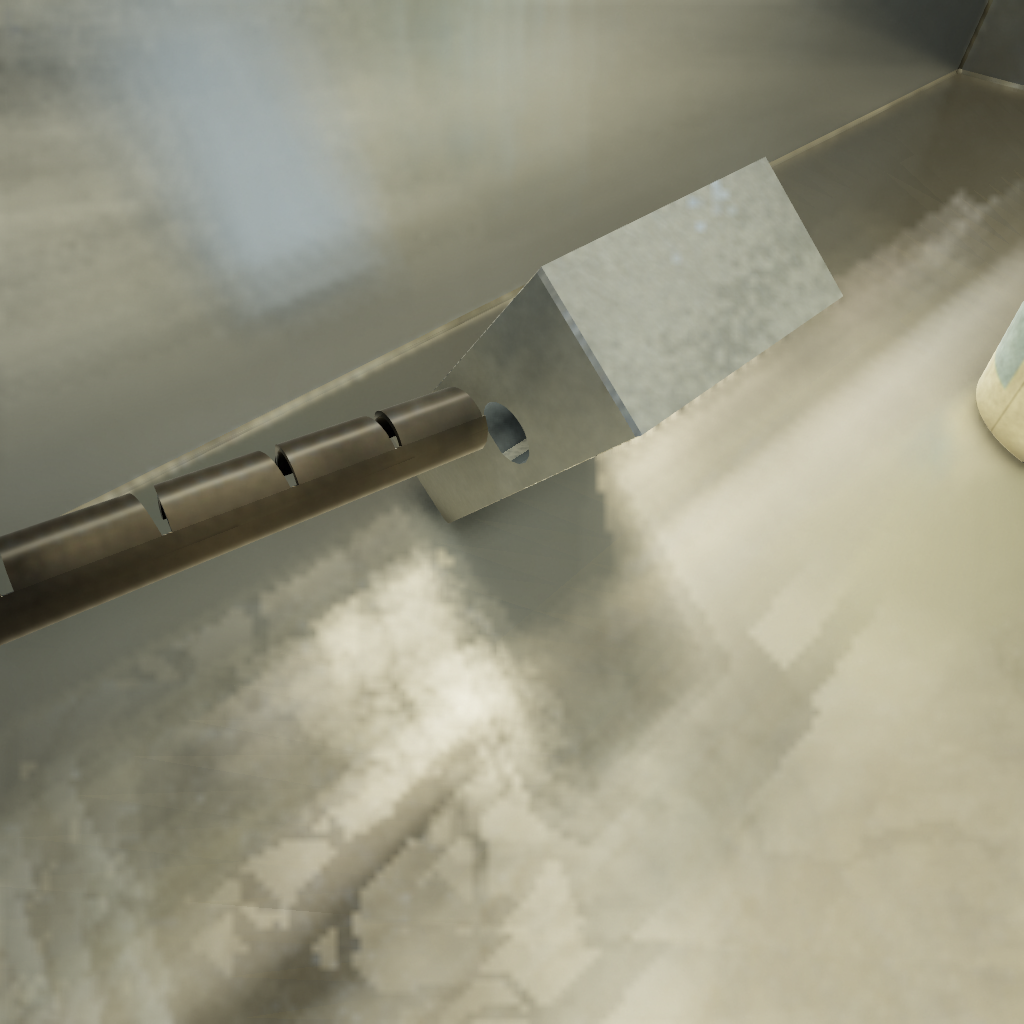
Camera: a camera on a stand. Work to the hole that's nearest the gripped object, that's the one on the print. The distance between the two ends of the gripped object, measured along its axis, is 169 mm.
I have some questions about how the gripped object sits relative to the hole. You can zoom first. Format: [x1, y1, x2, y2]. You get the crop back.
[210, 250, 530, 570]
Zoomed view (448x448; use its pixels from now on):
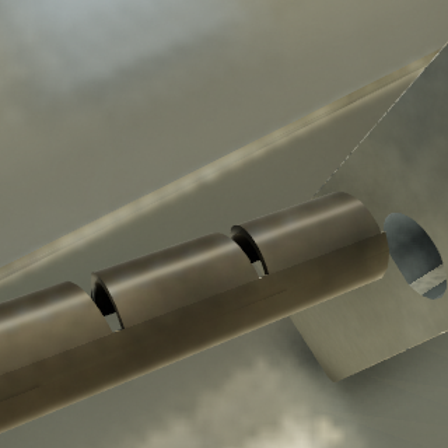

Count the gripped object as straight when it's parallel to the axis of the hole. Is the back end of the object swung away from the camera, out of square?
No

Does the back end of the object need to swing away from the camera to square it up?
Yes

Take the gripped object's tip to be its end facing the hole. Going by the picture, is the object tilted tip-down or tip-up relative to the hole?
tip-down

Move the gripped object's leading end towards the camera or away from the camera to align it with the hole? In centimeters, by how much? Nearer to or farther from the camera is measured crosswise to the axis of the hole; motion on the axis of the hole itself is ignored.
Away, 0.5 cm

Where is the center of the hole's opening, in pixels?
[414, 257]

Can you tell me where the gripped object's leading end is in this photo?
[360, 235]

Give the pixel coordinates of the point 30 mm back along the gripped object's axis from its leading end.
[108, 328]

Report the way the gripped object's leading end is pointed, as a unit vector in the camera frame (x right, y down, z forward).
[0.75, -0.37, 0.54]

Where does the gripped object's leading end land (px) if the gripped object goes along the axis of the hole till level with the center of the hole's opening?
[409, 206]

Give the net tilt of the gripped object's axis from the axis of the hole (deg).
11°
